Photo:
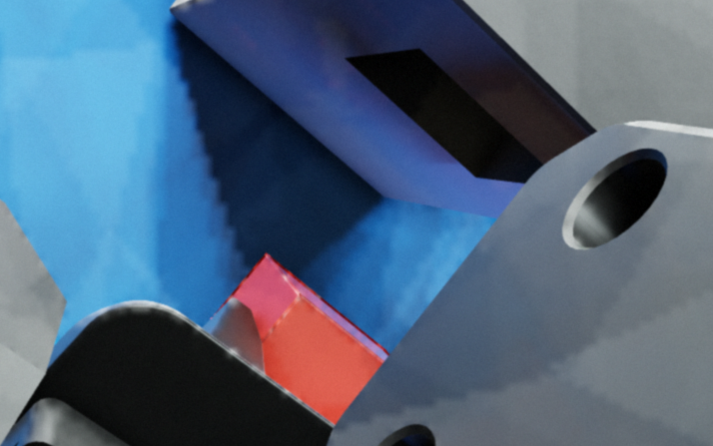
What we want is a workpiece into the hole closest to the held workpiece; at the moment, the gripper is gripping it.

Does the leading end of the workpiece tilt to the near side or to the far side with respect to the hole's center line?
Near side
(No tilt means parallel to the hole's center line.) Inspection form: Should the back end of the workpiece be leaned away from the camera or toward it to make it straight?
The back end should be leaned 7.5° toward the camera.
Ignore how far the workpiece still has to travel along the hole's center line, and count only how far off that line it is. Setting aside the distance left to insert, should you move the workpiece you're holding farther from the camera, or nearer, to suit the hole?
Nearer
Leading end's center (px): (347, 324)
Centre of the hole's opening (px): (451, 120)
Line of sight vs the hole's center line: 74.2 degrees
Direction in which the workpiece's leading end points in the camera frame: [0.64, -0.76, -0.11]
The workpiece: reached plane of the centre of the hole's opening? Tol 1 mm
No
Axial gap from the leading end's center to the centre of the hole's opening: 32.5 mm
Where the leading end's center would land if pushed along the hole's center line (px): (462, 171)
